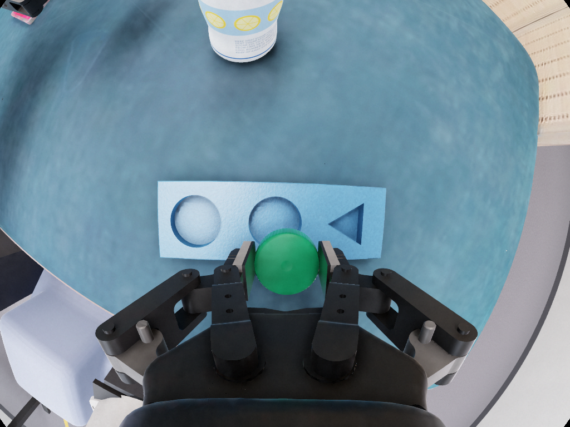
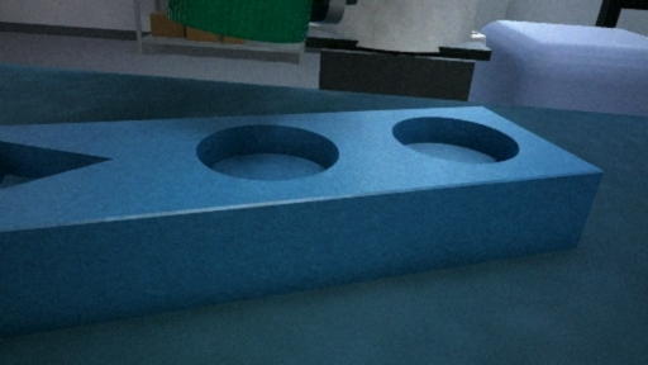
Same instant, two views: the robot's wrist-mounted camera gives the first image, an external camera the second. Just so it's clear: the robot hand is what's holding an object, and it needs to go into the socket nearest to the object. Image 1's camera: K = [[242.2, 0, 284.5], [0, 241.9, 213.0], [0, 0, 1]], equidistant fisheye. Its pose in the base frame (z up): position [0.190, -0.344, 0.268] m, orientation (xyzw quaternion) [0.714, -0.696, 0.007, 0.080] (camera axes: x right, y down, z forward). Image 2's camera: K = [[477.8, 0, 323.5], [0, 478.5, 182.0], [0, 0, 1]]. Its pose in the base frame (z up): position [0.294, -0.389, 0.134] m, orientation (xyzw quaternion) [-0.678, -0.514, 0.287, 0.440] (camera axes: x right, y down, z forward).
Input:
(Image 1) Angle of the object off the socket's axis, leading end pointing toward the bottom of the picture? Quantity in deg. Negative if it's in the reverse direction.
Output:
+1
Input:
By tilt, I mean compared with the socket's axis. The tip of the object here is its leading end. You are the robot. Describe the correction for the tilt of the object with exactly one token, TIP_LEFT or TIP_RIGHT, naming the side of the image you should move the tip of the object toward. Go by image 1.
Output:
TIP_LEFT
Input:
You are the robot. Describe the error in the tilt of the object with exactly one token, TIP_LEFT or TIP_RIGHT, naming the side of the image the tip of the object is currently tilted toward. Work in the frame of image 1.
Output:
TIP_RIGHT
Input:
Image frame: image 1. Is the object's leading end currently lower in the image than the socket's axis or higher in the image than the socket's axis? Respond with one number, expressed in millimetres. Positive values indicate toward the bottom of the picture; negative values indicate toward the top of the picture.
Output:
+19.4
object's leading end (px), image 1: (286, 258)
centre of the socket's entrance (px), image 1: (275, 223)
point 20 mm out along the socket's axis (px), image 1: (277, 227)
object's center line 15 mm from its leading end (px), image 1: (286, 264)
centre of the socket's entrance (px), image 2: (268, 149)
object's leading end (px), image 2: (238, 26)
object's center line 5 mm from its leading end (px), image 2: (240, 9)
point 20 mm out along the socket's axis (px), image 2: (269, 84)
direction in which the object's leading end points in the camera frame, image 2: [-0.19, 0.89, 0.41]
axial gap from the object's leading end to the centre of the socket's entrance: 32.5 mm
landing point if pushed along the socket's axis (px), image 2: (240, 127)
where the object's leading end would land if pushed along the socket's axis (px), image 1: (281, 246)
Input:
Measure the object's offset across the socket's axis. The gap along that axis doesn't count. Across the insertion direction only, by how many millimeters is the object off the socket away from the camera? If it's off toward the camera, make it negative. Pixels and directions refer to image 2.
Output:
+17.9 mm
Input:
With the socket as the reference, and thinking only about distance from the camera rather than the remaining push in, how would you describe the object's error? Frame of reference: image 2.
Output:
Further from the camera than the target
